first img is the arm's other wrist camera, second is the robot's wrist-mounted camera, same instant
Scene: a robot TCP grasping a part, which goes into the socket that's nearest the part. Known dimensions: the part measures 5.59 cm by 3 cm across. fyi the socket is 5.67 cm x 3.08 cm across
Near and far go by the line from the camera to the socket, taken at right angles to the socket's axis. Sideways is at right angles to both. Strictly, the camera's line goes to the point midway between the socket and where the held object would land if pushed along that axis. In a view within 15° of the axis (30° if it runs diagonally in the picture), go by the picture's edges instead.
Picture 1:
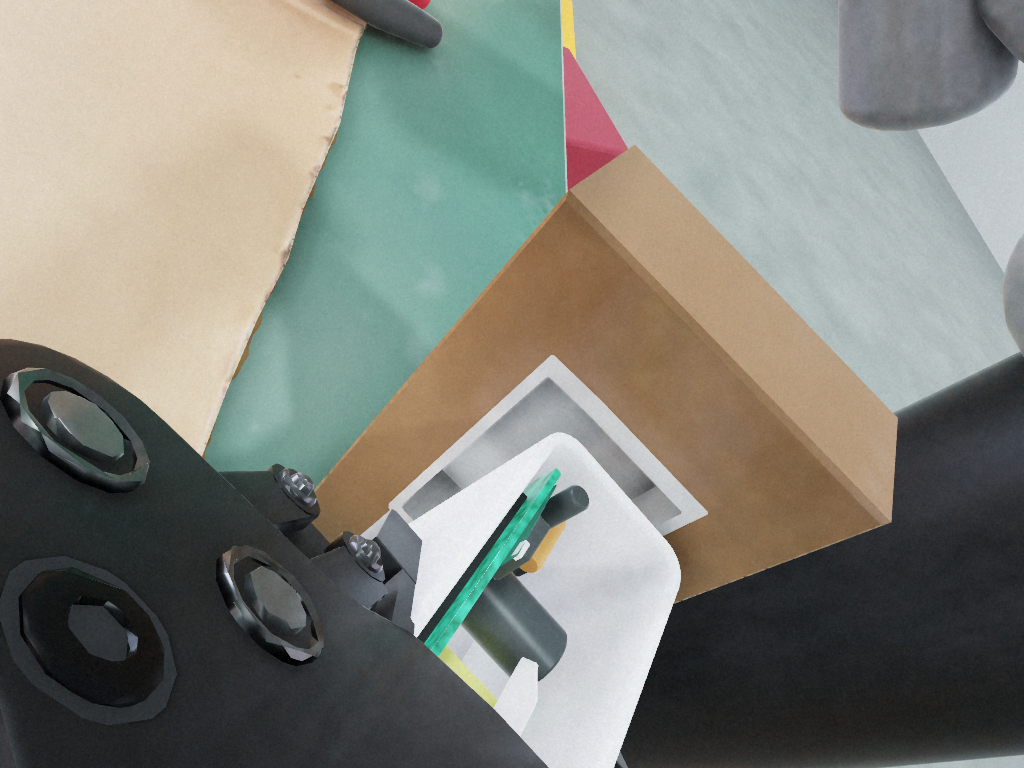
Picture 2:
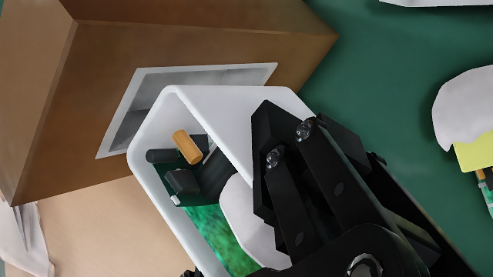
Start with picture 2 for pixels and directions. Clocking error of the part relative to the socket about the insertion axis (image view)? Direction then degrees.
CW 4 deg
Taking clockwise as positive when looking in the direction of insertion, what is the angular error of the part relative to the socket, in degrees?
4°
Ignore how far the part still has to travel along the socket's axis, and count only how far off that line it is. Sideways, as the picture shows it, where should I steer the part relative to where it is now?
Further left
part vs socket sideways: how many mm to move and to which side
2.0 mm, left
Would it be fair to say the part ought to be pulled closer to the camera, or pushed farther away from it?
pushed
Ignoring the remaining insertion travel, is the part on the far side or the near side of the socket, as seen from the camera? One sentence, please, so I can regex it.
It is on the near side.
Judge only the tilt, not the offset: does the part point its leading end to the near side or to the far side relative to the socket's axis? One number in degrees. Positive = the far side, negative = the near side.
1
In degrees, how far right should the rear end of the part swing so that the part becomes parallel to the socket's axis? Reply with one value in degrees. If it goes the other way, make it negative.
1
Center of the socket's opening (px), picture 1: (520,508)
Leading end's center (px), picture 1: (515,545)
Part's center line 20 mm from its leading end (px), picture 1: (458,631)
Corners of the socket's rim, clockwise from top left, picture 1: (399,506), (549,374), (684,512), (498,605)
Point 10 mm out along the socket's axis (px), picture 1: (494,544)
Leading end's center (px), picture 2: (212,114)
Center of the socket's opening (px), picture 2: (196,105)
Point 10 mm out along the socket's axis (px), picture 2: (214,127)
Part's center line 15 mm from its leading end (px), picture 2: (239,148)
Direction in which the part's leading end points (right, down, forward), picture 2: [-0.60, -0.71, 0.37]
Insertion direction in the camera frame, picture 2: [-0.61, -0.71, 0.35]
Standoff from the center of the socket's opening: 7.3 mm
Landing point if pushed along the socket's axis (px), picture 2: (198,99)
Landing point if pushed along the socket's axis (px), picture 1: (533,519)
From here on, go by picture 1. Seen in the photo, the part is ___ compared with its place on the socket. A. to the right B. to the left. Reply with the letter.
A
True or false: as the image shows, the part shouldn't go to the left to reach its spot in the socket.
False
